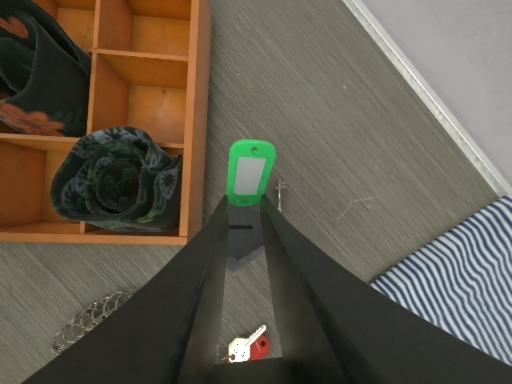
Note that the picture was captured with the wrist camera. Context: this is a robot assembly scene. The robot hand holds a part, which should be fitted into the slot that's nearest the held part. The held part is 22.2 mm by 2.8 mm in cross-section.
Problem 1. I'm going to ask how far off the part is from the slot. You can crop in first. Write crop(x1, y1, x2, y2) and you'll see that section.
crop(140, 120, 290, 270)
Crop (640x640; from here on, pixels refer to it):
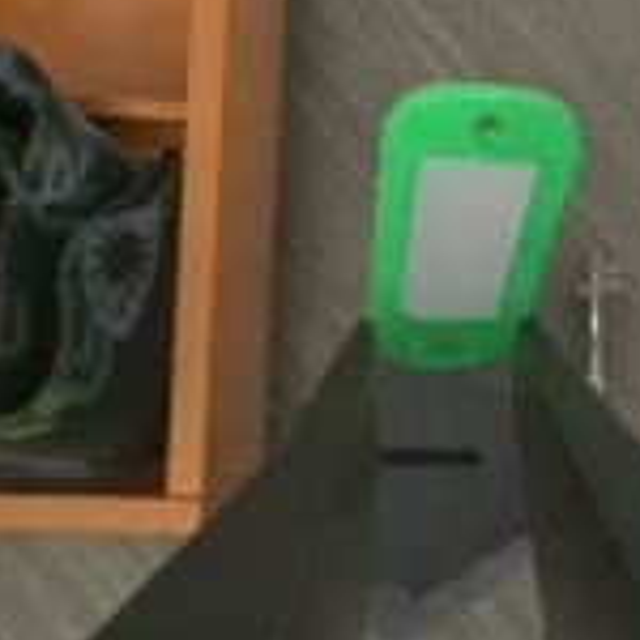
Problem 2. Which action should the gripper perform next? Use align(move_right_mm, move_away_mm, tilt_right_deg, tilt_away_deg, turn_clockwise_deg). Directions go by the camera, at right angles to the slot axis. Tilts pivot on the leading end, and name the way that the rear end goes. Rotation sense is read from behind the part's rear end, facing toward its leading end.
align(-0.6, -3.0, -1, -2, 2)
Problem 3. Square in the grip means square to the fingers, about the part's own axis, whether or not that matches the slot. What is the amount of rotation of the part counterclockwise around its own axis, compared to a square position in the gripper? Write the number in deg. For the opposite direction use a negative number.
2
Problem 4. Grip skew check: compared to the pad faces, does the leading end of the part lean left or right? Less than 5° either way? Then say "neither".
left
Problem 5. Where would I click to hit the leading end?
[437, 363]
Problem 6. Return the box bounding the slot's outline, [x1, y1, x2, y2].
[352, 447, 479, 466]
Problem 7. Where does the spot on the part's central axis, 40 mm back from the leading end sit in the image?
[478, 162]
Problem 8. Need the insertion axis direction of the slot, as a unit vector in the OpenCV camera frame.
[-0.16, 0.61, 0.78]
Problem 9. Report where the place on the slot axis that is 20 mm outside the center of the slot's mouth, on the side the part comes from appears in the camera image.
[427, 400]
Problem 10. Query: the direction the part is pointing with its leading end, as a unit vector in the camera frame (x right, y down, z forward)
[-0.17, 0.63, 0.76]
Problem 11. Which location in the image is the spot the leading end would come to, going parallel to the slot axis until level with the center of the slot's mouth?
[423, 443]
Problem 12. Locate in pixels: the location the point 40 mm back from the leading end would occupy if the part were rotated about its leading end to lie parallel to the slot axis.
[474, 168]
